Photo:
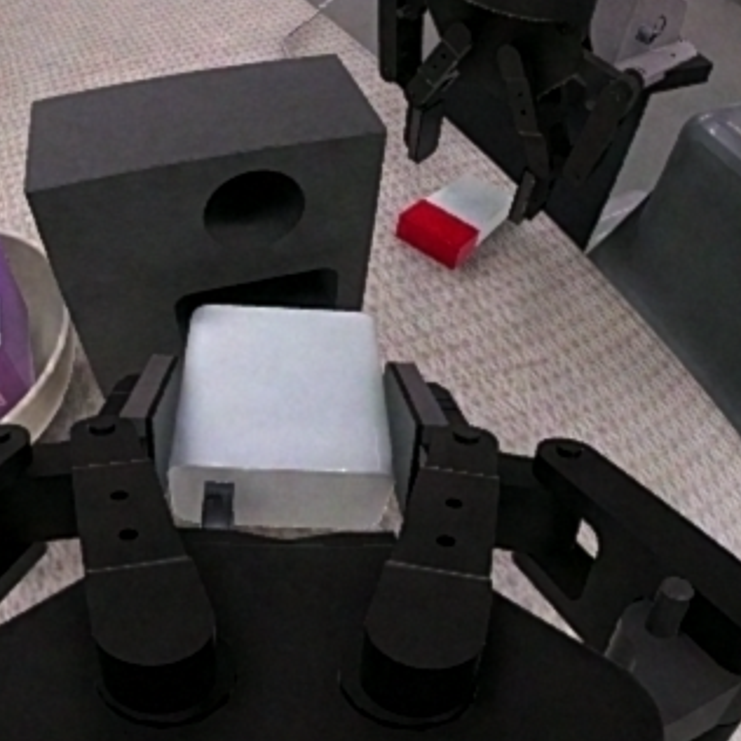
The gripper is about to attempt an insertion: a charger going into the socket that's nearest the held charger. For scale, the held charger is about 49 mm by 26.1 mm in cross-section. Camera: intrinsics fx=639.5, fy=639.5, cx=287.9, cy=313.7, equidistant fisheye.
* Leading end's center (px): (282, 342)
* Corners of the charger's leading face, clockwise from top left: (190, 302), (379, 312), (364, 377), (194, 369)
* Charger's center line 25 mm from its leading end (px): (281, 415)
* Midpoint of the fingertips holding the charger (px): (282, 403)
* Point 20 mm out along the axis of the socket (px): (274, 362)
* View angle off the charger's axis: 46 deg
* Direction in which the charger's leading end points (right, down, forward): [0.01, -0.69, 0.73]
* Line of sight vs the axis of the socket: 52 deg
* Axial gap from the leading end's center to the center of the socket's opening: 21.0 mm
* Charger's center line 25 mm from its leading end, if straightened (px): (307, 420)
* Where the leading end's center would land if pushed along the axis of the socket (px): (264, 286)
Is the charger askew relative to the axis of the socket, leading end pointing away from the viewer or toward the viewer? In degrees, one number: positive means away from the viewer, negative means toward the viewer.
11
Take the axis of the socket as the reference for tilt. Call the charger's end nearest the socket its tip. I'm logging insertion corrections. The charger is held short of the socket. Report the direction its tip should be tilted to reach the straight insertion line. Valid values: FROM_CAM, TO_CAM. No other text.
TO_CAM
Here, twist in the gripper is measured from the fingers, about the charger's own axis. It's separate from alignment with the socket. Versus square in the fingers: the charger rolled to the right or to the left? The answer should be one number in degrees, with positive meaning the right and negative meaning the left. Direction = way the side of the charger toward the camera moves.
2
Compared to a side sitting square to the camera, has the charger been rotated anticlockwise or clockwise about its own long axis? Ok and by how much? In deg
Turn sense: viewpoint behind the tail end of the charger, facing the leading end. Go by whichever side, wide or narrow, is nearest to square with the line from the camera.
3 deg clockwise
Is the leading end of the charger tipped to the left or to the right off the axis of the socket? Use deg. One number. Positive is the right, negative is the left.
14
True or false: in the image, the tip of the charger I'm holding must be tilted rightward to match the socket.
False
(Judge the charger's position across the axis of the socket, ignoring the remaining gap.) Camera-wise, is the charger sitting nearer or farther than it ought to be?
nearer
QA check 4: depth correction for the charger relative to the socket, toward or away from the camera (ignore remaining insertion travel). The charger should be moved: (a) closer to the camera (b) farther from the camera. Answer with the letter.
b
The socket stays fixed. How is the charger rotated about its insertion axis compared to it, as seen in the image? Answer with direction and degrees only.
clockwise 4 degrees
